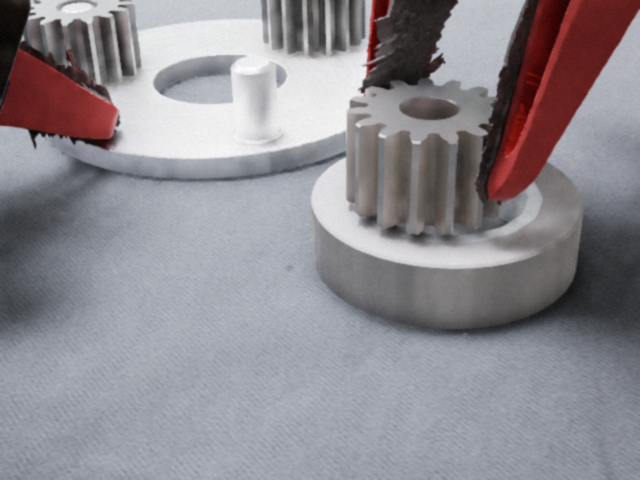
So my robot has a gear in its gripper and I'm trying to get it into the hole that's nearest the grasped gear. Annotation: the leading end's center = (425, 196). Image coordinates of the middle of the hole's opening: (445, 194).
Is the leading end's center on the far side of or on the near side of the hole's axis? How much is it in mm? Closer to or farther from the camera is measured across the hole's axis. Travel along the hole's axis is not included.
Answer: Near side, 5 mm
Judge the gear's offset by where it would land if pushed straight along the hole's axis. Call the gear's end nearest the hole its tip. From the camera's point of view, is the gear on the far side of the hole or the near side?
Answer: The near side
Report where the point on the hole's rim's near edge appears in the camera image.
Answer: (444, 235)
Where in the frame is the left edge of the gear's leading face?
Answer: (346, 193)
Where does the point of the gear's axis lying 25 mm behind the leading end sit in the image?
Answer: (429, 110)
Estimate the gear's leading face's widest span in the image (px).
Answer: 159 px
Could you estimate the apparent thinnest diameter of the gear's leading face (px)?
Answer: 73 px
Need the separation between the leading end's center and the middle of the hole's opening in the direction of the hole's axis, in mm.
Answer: 2 mm
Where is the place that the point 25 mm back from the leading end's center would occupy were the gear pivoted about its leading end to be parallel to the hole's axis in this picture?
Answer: (428, 110)
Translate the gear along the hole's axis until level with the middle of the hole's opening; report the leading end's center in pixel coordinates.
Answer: (425, 202)
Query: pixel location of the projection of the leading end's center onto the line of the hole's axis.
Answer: (445, 188)
